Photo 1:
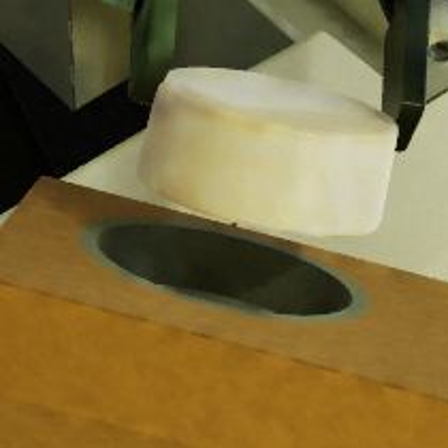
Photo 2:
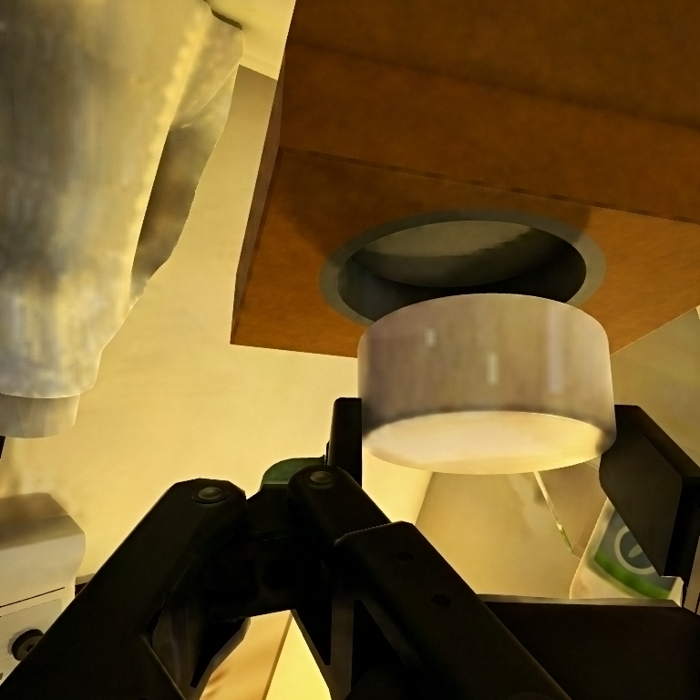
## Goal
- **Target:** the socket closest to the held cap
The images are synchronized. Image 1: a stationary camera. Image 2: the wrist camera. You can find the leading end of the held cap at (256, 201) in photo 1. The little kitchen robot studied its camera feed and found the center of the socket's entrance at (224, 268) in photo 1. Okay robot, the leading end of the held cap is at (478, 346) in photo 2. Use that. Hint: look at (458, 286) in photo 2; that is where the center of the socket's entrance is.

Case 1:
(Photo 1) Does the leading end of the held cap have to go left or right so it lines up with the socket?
left

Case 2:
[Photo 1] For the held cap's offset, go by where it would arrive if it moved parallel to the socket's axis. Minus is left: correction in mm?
-4 mm

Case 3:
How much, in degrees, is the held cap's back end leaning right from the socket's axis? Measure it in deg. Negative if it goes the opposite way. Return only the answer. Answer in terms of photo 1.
-1

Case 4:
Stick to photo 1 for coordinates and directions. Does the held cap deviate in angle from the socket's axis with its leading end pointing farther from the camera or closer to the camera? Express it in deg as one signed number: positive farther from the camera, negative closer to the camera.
-1

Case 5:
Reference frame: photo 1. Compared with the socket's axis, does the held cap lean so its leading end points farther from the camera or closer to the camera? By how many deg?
1 deg closer

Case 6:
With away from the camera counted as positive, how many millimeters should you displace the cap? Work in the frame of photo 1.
-3 mm
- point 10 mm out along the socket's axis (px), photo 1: (233, 231)
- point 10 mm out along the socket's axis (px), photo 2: (459, 320)
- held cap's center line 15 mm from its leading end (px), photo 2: (480, 402)
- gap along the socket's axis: 18 mm
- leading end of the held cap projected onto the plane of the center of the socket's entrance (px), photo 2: (475, 283)
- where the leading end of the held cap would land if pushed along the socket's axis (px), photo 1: (239, 269)
